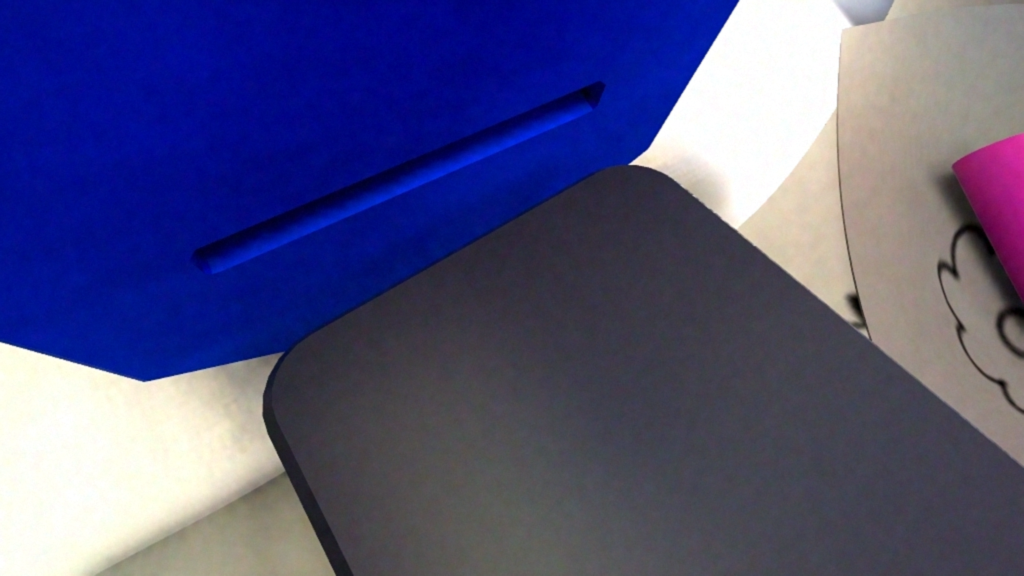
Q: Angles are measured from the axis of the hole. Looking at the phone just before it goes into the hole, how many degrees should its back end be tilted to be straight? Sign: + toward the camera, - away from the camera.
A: -15°

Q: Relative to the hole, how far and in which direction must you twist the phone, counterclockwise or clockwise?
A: Twist it 2° counterclockwise.

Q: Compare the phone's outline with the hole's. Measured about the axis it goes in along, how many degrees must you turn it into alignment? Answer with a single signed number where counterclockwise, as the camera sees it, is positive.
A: +2 degrees

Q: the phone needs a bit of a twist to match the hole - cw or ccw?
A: ccw

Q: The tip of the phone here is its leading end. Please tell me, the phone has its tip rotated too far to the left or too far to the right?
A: Too far to the left.
